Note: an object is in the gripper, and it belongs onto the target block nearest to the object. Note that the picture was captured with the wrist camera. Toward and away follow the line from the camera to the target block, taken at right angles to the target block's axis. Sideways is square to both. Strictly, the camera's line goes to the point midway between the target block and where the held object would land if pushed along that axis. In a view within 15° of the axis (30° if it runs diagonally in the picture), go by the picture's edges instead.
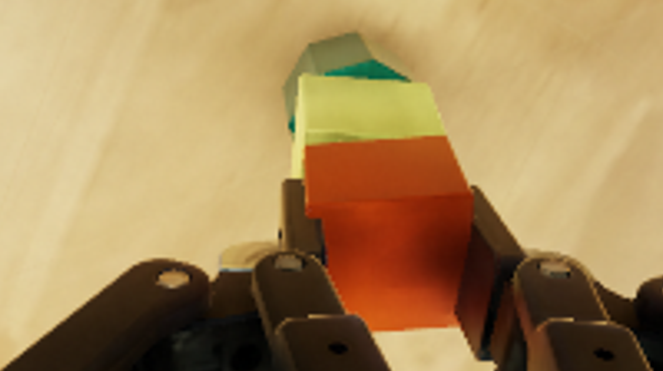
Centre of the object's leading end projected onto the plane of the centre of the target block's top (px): (371, 190)
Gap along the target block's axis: 6.1 mm

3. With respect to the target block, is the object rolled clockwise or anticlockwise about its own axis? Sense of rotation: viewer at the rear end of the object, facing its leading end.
Anticlockwise
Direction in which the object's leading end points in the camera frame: [-0.03, -0.54, 0.84]
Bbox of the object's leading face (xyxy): [301, 132, 449, 262]

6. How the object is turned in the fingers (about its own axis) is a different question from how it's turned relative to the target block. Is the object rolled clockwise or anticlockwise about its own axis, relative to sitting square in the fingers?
Anticlockwise
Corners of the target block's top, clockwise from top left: (304, 128), (451, 138), (430, 246), (293, 238)
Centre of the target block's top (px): (370, 190)
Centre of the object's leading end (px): (375, 200)

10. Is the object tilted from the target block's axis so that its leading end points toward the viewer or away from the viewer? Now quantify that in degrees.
5° toward

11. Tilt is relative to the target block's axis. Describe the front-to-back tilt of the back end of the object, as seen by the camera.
Leaning away from the camera

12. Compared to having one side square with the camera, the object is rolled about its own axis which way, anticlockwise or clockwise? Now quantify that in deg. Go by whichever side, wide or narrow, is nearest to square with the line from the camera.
14° clockwise
